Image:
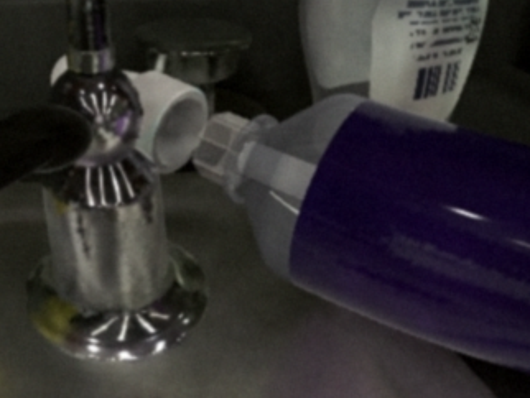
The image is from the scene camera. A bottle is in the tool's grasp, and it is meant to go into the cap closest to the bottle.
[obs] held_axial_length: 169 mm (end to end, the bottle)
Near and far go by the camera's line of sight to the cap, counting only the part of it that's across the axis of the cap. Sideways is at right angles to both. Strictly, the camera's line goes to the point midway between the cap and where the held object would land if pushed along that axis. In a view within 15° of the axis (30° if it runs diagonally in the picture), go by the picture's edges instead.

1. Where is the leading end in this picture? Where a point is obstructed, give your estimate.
[214, 143]

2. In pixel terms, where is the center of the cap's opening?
[180, 131]

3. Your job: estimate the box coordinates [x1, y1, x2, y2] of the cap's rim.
[155, 97, 203, 165]

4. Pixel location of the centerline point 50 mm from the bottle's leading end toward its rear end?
[388, 214]

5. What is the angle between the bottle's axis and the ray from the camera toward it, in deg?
58.5°

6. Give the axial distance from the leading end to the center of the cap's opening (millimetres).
9.5 mm

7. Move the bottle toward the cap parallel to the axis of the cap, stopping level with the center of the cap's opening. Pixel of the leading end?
[187, 130]

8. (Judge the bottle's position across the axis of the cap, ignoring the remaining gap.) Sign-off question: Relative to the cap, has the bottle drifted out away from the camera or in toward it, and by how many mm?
Out away from the camera, 2.8 mm

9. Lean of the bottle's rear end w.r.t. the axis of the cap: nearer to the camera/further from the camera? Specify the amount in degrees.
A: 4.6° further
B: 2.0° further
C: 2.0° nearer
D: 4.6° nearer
C

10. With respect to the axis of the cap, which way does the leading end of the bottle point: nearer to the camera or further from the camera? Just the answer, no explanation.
further

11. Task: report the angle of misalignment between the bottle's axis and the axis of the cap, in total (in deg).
2.2°
